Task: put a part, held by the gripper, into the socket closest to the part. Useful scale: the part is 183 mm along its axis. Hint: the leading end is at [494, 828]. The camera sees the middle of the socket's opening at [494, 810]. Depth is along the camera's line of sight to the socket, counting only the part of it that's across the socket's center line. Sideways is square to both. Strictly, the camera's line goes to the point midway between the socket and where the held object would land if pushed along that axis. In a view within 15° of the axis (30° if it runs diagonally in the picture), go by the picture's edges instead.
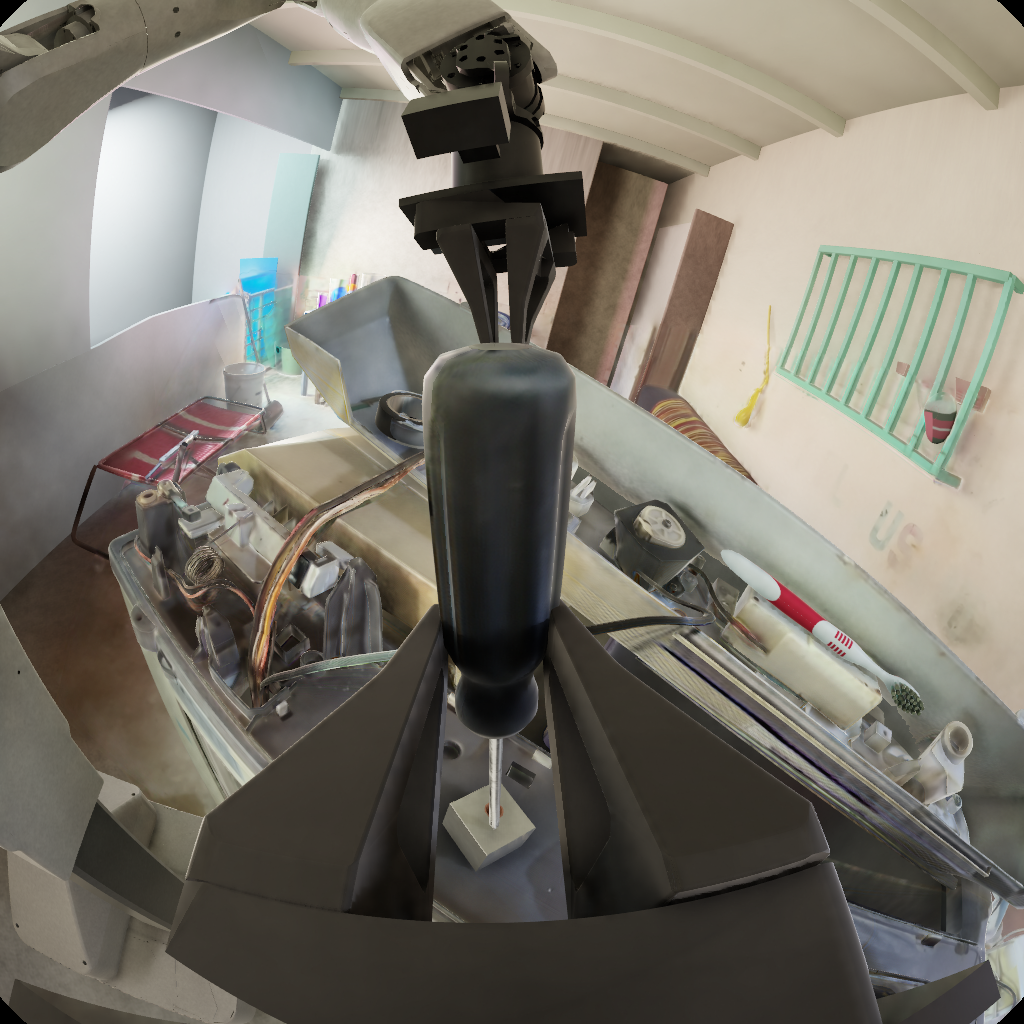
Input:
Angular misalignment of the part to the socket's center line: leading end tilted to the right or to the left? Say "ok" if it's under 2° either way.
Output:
right

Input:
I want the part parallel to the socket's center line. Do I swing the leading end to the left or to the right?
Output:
left

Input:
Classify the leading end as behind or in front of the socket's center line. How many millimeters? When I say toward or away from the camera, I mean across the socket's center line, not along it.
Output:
8.2 mm in front

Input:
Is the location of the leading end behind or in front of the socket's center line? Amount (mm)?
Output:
8.2 mm in front

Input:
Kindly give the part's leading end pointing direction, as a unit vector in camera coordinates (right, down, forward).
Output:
[-0.02, 0.86, 0.50]

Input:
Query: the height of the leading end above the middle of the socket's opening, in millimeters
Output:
0.7

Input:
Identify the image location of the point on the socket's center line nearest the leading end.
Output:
[494, 809]

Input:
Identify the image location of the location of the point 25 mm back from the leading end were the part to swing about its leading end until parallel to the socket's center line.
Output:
[508, 806]

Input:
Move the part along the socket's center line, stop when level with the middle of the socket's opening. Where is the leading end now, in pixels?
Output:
[493, 829]

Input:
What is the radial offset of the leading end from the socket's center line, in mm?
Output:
9.1
